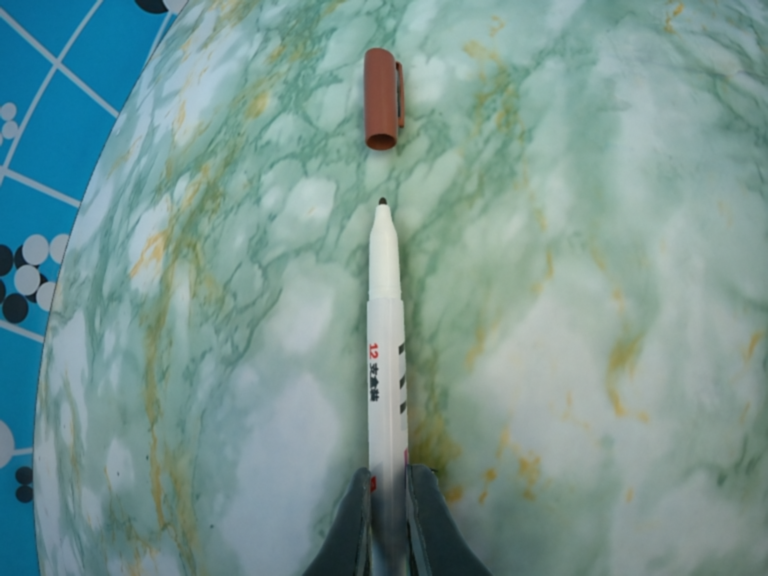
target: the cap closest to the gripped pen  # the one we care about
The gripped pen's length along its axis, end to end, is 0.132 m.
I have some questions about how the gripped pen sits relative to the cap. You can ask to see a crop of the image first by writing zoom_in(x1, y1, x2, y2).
zoom_in(270, 80, 480, 290)
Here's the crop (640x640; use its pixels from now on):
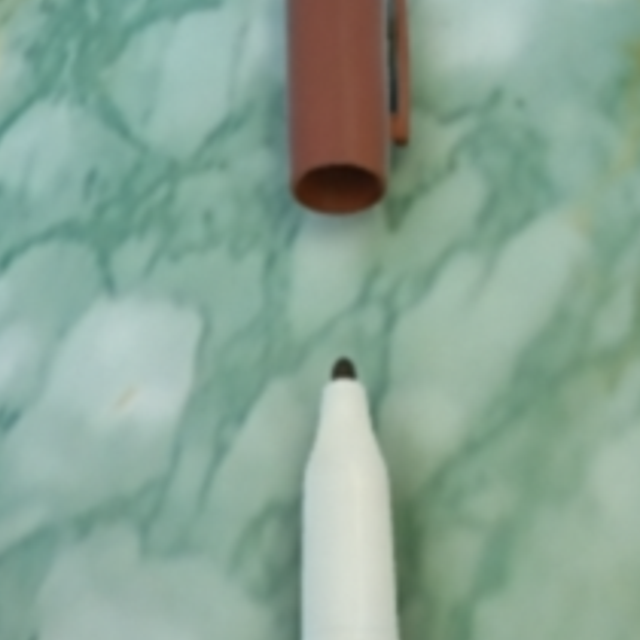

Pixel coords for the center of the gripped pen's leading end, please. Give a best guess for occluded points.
(343, 358)

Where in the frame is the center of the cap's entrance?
(338, 189)

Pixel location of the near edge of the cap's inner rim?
(338, 164)

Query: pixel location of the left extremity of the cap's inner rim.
(295, 190)

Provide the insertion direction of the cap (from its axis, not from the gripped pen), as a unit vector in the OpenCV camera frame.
[-0.02, -0.97, 0.23]

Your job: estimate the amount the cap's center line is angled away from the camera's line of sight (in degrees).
55°

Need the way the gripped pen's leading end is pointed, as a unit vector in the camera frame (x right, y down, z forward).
[-0.02, -0.96, 0.27]

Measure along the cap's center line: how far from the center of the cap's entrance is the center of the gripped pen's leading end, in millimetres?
21 mm

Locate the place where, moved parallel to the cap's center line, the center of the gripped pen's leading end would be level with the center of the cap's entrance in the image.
(340, 187)
